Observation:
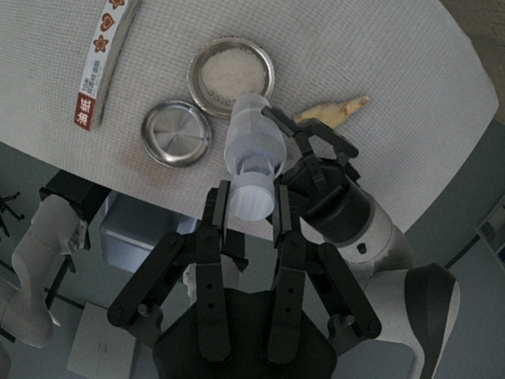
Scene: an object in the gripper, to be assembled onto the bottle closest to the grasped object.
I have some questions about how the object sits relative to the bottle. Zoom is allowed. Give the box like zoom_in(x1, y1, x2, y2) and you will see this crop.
zoom_in(210, 130, 310, 230)
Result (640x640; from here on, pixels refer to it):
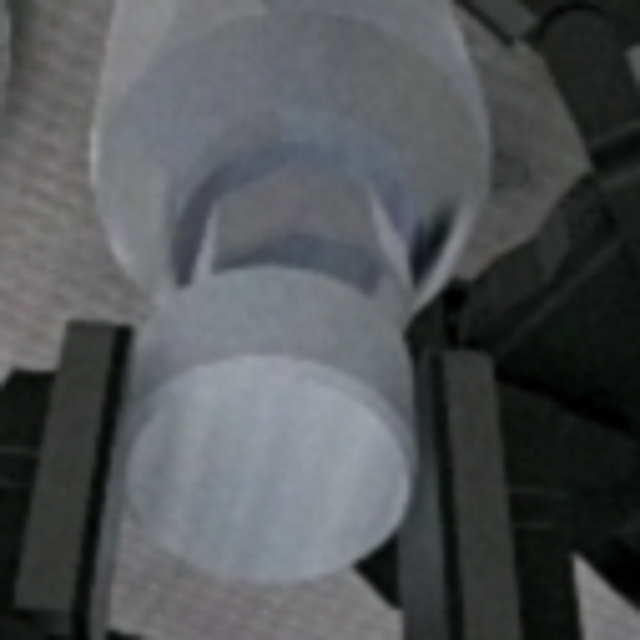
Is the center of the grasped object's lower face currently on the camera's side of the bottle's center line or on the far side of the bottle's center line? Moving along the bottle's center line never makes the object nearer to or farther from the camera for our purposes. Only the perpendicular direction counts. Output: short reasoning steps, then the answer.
Leading end at [271, 382], bottle at [304, 317]
Gap along the axis ≈ 9.6 mm
Pushed straight on, it lands at [268, 332]
Its miss has a component of 12.2 px away from the camera
Scale that way ≈ 7.15 px/mm
Offset = 12.2 / 7.15 = 1.7 mm
Answer: Far side
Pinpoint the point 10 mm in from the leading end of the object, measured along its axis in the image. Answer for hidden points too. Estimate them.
[269, 442]
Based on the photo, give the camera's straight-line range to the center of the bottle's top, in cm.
16.8 cm
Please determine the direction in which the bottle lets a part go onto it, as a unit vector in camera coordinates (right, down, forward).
[-0.03, -0.60, 0.80]
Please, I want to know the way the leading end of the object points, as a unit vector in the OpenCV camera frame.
[0.03, -0.63, 0.77]
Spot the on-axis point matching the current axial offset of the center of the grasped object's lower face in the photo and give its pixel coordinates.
[309, 366]
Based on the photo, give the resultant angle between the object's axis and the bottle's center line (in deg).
4
